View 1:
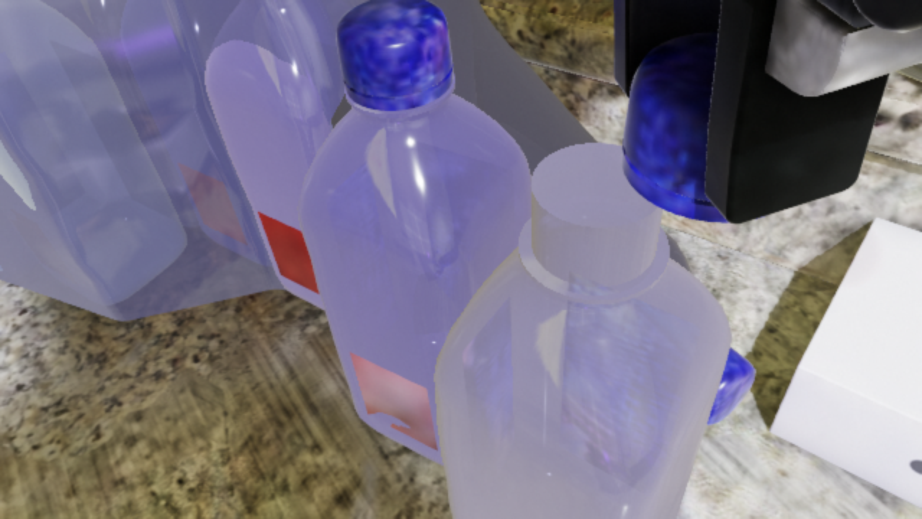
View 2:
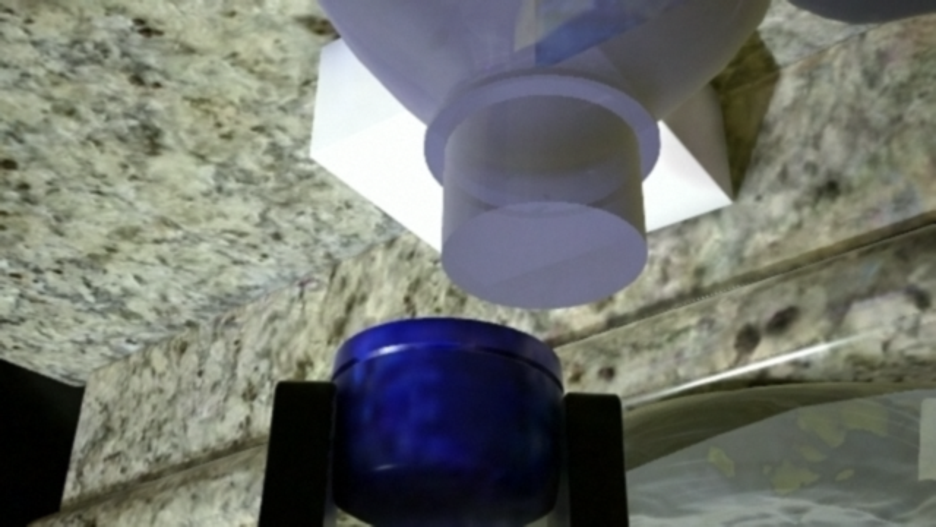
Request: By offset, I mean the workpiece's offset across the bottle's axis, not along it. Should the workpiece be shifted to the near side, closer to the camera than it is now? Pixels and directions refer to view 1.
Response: No
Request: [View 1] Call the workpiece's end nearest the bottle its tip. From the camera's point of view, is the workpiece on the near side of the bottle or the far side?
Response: The near side.
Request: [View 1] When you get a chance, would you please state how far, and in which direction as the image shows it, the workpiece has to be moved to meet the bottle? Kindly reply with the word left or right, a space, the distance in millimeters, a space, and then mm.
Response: left 19.4 mm
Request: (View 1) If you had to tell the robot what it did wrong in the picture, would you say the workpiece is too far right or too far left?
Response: I'd say it's too far right.
